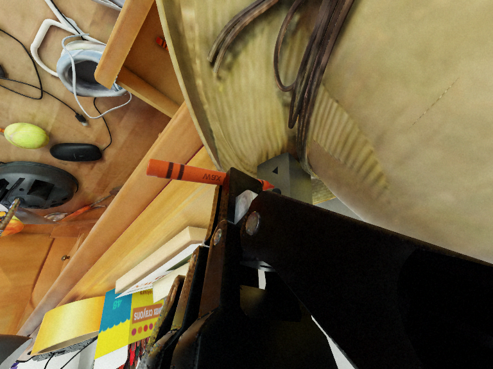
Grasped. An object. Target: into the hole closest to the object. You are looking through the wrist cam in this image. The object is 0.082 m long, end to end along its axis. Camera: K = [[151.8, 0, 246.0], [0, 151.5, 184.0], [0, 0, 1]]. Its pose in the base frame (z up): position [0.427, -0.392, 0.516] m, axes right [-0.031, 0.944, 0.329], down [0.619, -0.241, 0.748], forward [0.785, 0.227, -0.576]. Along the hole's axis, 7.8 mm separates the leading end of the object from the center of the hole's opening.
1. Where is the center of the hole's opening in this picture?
(276, 193)
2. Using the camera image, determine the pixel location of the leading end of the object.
(273, 187)
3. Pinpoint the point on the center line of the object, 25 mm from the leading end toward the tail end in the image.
(249, 183)
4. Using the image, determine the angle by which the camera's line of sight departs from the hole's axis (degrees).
38
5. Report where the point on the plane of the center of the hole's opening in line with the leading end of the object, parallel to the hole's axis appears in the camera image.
(279, 188)
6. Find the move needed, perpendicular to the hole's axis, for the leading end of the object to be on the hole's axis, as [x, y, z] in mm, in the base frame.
[3.9, -2.9, 1.0]
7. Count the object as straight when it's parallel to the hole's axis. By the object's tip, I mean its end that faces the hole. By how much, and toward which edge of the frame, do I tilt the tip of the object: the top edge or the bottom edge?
3° toward the bottom edge
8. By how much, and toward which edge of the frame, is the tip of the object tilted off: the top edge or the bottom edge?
3° toward the top edge
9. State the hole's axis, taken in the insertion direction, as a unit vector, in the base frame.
[0.59, 0.81, 0.00]
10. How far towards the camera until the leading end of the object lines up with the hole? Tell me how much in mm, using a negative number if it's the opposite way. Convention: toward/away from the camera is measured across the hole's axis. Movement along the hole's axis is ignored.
-2.5
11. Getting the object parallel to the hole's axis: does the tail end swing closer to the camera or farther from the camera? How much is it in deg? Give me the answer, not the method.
2° farther
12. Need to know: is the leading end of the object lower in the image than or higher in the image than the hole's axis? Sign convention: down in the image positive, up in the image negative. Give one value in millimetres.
-4.3
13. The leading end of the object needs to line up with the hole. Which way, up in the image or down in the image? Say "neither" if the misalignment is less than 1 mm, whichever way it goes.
down
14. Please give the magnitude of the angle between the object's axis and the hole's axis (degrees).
3
